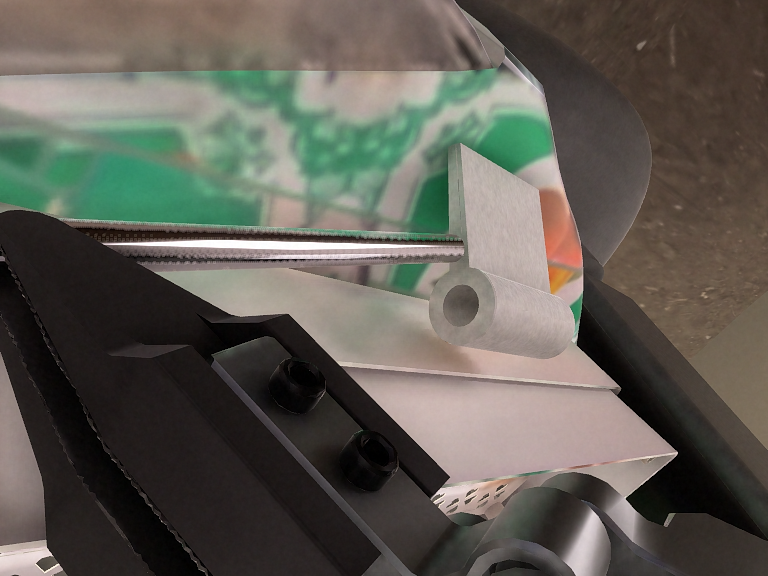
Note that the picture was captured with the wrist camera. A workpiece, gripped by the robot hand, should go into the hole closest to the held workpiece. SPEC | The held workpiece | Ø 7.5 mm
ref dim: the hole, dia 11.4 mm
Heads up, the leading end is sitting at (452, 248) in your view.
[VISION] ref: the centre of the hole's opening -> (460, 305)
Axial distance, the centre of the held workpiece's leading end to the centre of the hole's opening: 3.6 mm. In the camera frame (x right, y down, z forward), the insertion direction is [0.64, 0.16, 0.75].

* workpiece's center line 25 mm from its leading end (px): (400, 248)
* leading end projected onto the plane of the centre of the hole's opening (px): (459, 251)
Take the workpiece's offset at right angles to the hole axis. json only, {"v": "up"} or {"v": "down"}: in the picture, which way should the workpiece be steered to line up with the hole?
{"v": "down"}
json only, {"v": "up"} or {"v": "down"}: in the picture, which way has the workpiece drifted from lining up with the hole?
{"v": "up"}
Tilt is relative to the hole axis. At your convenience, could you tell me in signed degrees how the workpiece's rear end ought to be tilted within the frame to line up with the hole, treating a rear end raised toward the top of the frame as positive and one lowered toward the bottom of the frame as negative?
+10°
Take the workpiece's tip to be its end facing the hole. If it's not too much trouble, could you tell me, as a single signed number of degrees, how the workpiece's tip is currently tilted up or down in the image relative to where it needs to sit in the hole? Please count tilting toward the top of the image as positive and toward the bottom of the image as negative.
+10°
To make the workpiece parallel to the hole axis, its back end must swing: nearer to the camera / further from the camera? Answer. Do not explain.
further
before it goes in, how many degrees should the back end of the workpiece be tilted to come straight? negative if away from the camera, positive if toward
-8°
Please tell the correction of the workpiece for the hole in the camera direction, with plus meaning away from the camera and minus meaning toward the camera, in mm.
-6 mm
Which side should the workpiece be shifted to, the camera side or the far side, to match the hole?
The camera side, 6 mm.
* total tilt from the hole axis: 13°
